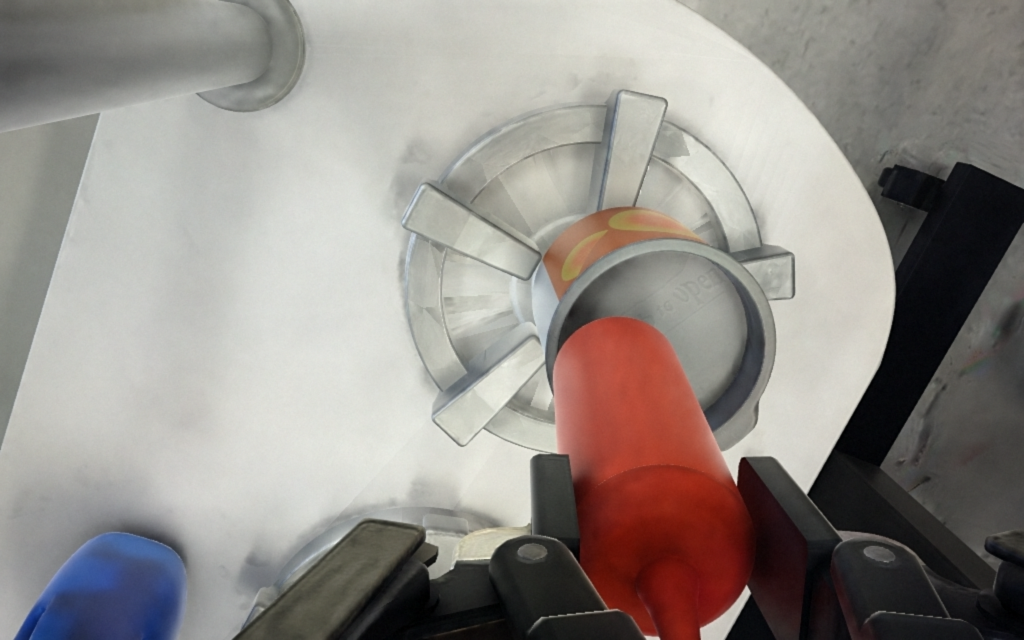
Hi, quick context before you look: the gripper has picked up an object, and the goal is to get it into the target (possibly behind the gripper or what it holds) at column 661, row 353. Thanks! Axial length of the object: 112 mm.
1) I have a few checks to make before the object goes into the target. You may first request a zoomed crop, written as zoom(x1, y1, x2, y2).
zoom(360, 90, 910, 640)
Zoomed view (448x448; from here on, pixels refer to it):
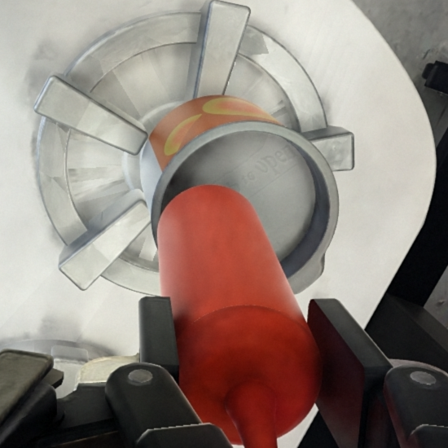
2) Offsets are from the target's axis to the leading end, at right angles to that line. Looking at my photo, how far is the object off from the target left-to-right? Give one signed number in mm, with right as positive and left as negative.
-14.6 mm
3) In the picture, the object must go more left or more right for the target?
More right
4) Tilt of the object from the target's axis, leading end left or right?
Right
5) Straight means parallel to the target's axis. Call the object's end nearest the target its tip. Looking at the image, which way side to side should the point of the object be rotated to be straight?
Left
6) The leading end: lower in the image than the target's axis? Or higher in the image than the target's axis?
Lower
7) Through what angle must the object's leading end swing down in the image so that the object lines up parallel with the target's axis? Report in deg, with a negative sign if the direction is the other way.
2
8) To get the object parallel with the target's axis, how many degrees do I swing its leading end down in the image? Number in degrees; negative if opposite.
2
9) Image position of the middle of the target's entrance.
[245, 214]
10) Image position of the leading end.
[208, 231]
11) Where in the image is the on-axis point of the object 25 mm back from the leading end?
[216, 263]
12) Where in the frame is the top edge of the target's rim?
[250, 131]
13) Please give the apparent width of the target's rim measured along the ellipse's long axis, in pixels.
170
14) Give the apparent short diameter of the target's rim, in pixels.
155
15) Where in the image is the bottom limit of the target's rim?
[241, 291]
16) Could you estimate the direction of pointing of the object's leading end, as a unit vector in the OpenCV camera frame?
[0.02, -0.32, 0.95]
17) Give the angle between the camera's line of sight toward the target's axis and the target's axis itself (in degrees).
24
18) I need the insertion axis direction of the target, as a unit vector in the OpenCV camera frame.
[-0.08, -0.29, 0.95]
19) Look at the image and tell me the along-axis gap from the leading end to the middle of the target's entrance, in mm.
7.9
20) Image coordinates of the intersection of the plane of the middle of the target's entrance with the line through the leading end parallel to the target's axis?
[203, 223]
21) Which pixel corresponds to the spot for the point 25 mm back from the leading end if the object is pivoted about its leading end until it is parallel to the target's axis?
[224, 260]
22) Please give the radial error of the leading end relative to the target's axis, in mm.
14.9
